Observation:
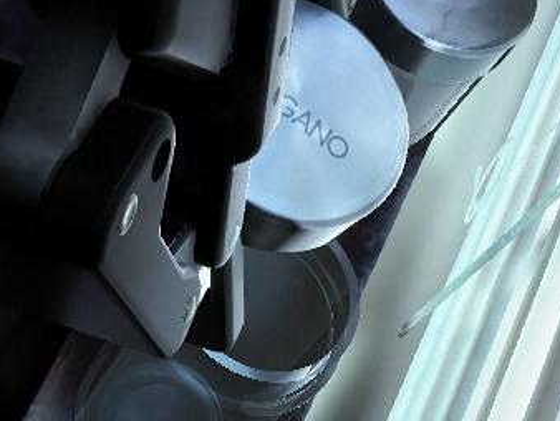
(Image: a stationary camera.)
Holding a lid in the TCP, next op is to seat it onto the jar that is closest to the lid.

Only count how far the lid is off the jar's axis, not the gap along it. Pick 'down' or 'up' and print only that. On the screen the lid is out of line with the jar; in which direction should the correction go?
down

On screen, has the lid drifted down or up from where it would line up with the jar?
Up

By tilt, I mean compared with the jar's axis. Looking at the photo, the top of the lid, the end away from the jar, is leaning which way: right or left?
right

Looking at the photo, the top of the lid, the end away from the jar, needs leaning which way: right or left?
left

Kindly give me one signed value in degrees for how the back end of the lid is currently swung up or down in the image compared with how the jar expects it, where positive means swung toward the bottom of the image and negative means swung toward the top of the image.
+2°

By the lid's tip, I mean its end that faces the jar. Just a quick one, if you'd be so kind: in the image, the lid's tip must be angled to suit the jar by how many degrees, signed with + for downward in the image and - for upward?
+2°

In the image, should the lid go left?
No

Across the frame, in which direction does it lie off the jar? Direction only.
left

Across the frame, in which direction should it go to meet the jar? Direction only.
right
